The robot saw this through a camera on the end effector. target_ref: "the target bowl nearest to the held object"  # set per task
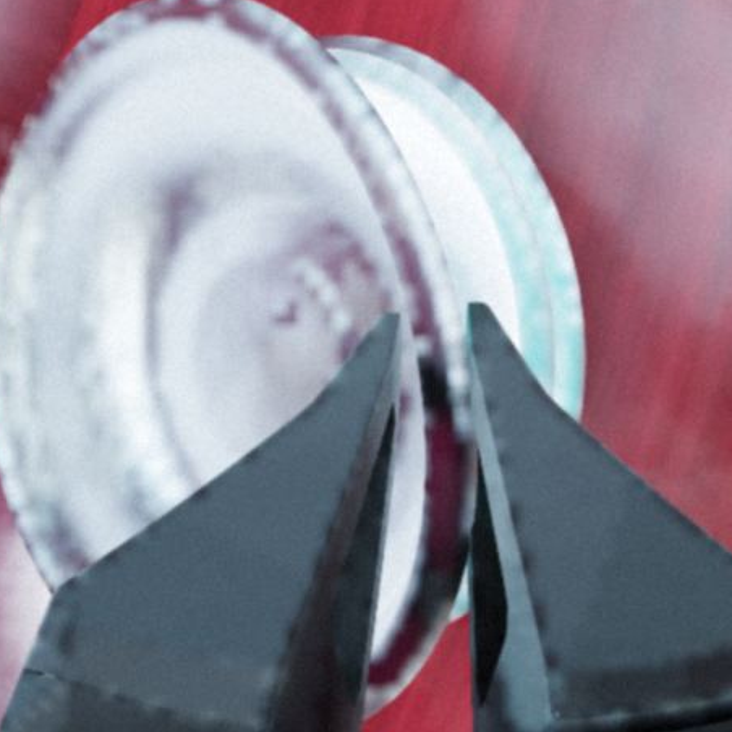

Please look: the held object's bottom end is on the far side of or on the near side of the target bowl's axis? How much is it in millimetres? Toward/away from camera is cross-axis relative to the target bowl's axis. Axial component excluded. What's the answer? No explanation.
9.6 mm to the near side
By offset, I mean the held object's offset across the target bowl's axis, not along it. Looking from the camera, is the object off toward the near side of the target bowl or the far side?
Near side
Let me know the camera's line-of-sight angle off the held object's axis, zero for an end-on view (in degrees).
46
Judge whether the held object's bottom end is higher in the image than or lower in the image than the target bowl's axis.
Lower
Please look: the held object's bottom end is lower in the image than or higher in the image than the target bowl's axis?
Lower
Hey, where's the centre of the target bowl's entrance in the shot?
(258, 341)
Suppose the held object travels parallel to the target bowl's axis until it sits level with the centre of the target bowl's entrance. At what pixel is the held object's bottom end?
(282, 363)
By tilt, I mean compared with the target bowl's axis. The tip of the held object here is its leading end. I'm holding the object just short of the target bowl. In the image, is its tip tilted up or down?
Up
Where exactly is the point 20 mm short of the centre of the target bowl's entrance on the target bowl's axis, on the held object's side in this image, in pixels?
(204, 340)
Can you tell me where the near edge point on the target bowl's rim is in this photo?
(517, 325)
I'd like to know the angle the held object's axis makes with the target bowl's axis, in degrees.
4
